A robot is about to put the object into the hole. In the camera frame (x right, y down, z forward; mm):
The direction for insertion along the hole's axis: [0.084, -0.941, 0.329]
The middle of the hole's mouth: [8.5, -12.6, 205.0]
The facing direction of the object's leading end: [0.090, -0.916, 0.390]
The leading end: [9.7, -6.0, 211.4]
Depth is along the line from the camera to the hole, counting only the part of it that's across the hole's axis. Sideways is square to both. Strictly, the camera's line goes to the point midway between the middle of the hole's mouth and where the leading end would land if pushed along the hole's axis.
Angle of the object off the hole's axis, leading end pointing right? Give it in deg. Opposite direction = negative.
0

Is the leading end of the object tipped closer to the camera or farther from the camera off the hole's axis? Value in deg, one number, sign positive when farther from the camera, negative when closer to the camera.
4

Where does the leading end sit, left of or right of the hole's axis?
Right

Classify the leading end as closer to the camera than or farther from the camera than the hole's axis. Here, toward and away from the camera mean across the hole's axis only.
Farther
